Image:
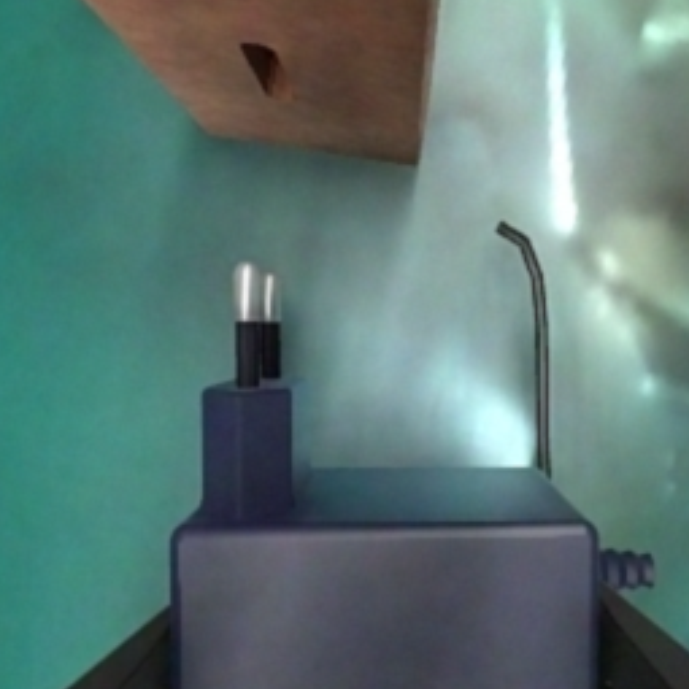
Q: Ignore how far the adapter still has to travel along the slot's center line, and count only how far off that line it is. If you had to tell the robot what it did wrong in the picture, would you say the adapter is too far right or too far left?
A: I'd say it's too far right.
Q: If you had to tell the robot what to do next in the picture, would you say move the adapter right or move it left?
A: I'd say move it left.
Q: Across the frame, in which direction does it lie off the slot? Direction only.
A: right
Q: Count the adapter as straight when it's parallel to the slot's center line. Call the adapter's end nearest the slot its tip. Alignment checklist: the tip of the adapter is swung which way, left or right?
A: left
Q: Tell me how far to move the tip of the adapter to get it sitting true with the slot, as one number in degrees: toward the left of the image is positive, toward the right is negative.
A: -9°
